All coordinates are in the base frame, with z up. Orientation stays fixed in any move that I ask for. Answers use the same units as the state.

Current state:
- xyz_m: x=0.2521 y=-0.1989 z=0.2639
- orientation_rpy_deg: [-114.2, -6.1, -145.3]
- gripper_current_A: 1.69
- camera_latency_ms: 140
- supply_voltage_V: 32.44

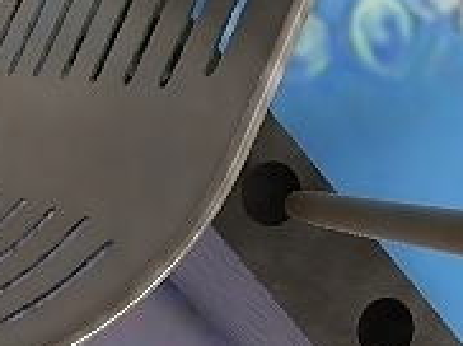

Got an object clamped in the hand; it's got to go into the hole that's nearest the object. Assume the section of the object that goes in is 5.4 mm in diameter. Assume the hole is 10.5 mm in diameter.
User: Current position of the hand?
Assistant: x=0.2521 y=-0.1989 z=0.2639

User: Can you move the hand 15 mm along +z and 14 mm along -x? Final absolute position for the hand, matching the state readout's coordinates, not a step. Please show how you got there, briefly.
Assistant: Now at x=0.2521 y=-0.1989 z=0.2639
Move by x=-0.0140 y=0.0000 z=0.0150
x: 0.2521 - 0.0140 = 0.2381
y: -0.1989 + 0.0000 = -0.1989
z: 0.2639 + 0.0150 = 0.2789
=> x=0.2381 y=-0.1989 z=0.2789
